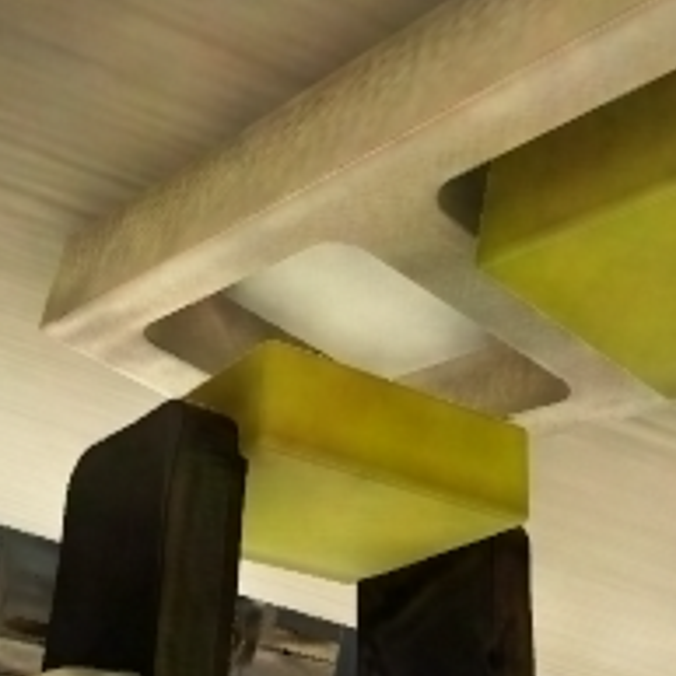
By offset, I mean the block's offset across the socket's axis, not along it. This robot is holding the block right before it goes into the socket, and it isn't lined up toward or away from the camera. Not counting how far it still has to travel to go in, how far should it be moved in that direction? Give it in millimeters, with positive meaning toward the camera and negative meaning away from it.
-12 mm
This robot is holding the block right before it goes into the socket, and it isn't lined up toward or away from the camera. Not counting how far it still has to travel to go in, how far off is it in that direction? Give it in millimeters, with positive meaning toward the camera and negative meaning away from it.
+12 mm
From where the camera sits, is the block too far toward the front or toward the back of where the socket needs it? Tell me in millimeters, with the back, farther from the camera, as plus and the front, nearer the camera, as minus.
-12 mm
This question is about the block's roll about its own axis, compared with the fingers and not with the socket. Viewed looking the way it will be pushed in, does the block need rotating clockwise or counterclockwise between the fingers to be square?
clockwise
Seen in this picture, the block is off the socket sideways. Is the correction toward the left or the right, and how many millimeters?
Toward the right, 2 mm
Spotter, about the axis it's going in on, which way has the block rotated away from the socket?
Counterclockwise
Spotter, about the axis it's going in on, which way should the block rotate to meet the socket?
Clockwise
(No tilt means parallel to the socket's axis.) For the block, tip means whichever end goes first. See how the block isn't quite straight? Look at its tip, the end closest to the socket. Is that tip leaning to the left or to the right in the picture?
Left
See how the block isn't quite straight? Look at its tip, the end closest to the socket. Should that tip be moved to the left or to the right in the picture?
Right
